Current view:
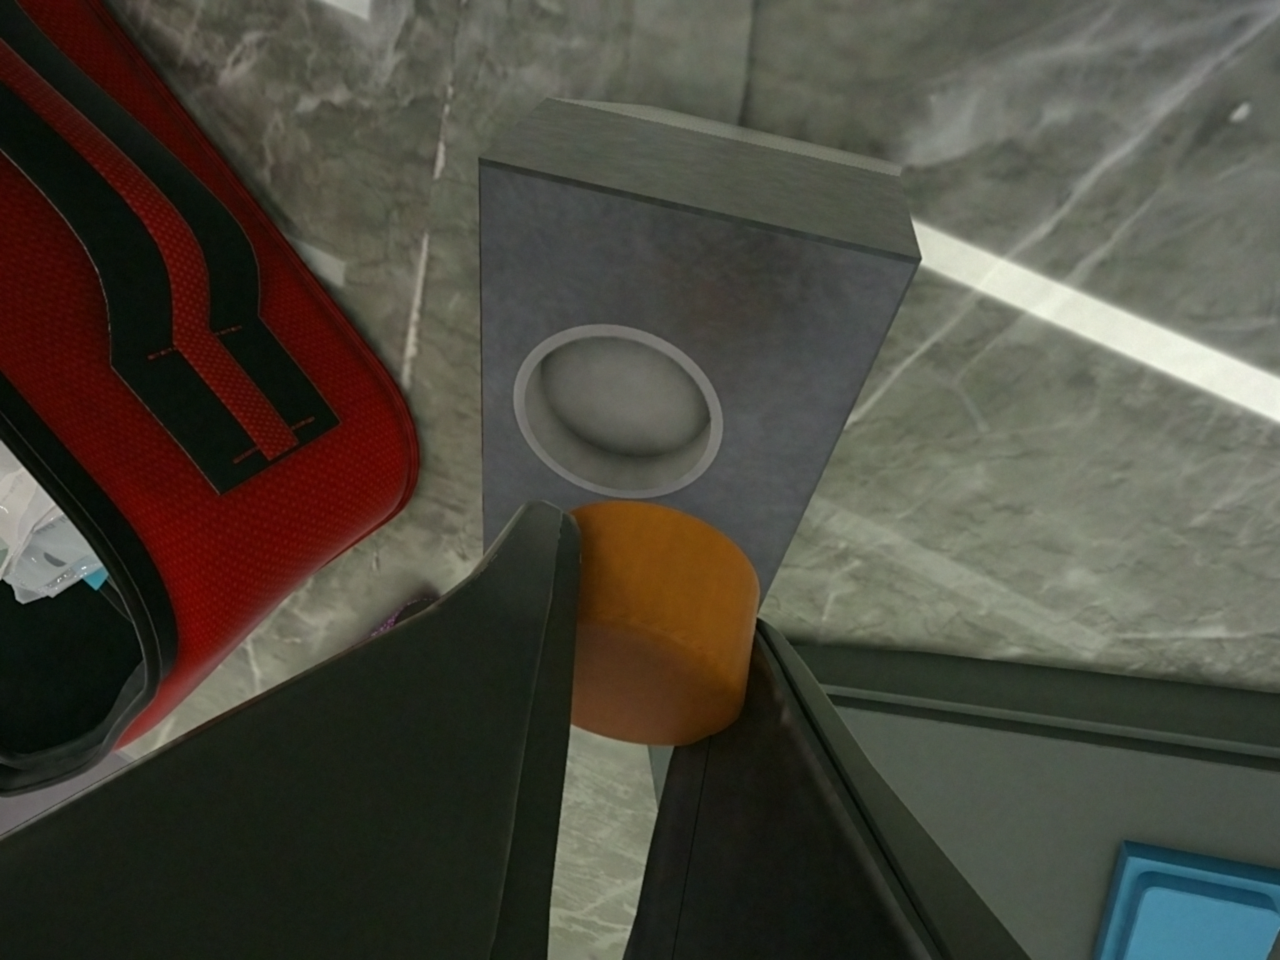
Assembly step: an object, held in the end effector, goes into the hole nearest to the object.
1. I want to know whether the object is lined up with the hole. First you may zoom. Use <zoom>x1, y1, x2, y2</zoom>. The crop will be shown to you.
<zoom>510, 260, 1030, 780</zoom>
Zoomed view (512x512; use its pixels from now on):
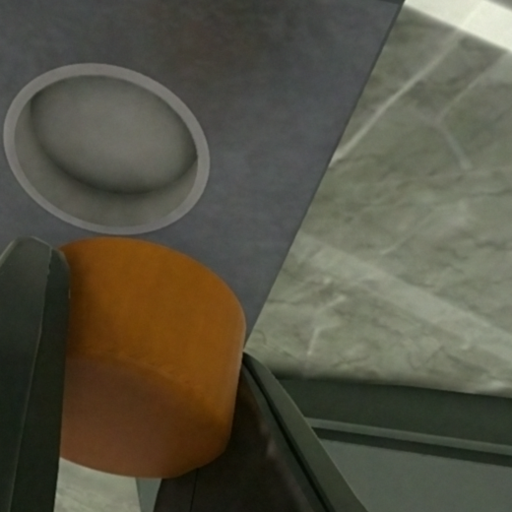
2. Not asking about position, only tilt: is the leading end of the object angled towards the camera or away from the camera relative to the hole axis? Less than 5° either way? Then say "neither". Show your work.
If it were straight, the object would be seen about 51° from end-on
It's seen about 54° from end-on
Its back end leans 54 - 51 = 3° away from the camera, so its leading end points towards the camera
=> neither
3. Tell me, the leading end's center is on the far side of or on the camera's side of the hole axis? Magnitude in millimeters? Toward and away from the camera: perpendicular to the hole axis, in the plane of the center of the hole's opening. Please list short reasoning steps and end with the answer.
Leading end at [134, 315], hole at [104, 157]
Gap along the axis ≈ 32.5 mm
Pushed straight in, it lands at [169, 162]
Its miss has a component of 13.4 px towards the camera
Scale that way ≈ 4.78 px/mm
Offset = 13.4 / 4.78 = 2.8 mm
=> 2.8 mm to the camera's side
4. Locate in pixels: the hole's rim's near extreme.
[124, 79]
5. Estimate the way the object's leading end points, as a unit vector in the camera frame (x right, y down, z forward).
[0.22, -0.68, 0.69]
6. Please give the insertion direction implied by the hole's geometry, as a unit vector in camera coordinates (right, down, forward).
[0.18, -0.66, 0.73]
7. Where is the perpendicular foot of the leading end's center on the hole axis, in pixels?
[52, 305]
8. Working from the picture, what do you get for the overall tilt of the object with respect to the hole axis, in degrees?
3
